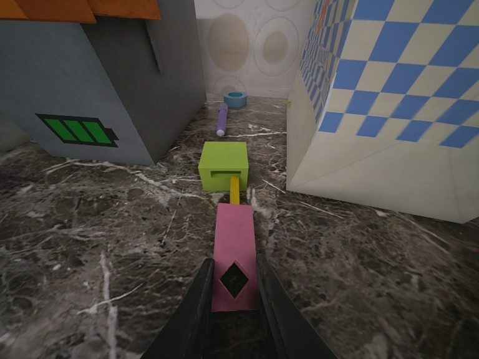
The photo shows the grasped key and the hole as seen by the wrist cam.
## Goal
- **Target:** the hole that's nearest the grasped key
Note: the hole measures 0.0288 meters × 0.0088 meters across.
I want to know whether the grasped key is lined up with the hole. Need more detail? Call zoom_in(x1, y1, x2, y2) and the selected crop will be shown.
zoom_in(150, 90, 340, 280)
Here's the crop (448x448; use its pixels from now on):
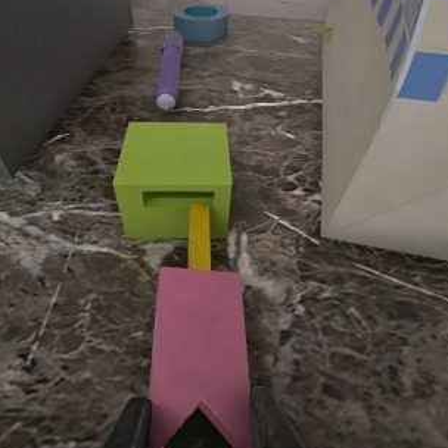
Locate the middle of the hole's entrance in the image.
(179, 199)
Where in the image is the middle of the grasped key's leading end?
(198, 205)
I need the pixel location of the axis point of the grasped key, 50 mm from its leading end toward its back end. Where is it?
(199, 328)
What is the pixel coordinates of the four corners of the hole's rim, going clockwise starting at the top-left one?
(141, 191), (215, 191), (214, 207), (144, 207)
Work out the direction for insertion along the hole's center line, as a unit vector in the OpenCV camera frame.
[-0.02, -0.72, 0.69]
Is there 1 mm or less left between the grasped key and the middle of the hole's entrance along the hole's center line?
yes
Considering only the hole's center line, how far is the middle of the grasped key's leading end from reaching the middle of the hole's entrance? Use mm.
1 mm
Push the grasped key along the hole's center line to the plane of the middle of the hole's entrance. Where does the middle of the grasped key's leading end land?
(198, 204)
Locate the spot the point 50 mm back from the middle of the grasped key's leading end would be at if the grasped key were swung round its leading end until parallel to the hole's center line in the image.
(198, 321)
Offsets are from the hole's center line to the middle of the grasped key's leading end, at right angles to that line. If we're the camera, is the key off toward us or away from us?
away from us
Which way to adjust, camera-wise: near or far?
Near.
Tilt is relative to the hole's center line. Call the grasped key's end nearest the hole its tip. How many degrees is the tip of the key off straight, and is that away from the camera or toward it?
6°, toward the camera
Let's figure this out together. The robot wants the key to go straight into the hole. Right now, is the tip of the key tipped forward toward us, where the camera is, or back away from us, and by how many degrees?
Forward toward us, 6 degrees.
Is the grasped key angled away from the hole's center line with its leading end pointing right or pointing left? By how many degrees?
0°
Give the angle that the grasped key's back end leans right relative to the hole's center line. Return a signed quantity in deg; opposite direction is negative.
0
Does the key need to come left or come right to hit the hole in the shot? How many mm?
Left, 8 mm
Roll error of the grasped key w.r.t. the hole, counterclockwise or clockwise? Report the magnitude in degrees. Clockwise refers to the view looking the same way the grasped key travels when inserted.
clockwise, 11°
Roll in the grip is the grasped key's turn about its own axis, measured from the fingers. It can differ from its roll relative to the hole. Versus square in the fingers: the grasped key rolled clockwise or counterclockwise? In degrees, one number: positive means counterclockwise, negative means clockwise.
-12
